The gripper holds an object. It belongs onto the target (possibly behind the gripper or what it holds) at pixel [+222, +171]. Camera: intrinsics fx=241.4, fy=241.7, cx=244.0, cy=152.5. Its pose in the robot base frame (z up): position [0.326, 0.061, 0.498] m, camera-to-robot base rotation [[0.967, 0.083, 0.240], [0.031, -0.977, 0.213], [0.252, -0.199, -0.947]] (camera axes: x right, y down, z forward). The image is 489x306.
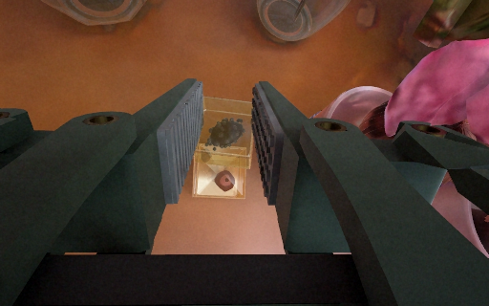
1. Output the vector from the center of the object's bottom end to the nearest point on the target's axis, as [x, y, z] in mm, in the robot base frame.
[1.4, -15.6, 0.0]
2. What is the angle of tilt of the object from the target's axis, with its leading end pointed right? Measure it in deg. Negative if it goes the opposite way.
11
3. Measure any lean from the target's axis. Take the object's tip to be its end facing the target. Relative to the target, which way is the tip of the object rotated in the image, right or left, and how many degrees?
Right, 11 degrees
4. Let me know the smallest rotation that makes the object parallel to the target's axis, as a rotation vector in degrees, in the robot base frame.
[8, 11, 0]
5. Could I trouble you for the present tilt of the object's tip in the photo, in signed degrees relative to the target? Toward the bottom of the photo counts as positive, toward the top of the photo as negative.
+8°
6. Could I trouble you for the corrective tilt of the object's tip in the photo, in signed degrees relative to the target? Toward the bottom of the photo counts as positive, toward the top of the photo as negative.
-8°
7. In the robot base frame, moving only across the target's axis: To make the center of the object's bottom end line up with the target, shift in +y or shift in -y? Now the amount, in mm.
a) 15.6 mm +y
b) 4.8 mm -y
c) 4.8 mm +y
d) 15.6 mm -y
d
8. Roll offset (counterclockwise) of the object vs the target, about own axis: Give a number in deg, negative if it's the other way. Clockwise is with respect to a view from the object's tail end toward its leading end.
-6
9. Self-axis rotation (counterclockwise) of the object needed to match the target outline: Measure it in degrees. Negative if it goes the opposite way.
6
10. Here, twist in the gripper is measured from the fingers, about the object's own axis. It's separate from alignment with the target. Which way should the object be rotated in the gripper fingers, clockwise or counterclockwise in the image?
Counterclockwise
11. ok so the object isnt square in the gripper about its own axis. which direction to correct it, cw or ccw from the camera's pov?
ccw
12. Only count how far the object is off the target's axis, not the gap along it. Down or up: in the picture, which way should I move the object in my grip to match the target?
down
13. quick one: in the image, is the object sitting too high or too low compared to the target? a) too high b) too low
a
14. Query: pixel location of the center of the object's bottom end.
x=226, y=138
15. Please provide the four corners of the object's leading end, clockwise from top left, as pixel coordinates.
x=203, y=109, x=255, y=115, x=250, y=169, x=193, y=162
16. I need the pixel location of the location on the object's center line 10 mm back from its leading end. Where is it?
x=225, y=130
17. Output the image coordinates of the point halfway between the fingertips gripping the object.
x=227, y=105
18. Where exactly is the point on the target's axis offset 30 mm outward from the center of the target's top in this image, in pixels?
x=232, y=163
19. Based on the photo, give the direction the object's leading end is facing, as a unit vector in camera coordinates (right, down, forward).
[-0.06, 0.34, 0.94]
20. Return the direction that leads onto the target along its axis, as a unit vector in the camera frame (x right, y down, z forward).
[-0.25, 0.20, 0.95]
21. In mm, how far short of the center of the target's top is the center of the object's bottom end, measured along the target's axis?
Can't tell exactly when looking along the axis: about 11 to 26 mm. A look from the side would settle it.
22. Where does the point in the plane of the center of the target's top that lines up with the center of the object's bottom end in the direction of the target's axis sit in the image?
x=221, y=145
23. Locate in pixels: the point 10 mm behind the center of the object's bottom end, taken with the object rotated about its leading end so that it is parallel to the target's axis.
x=229, y=133
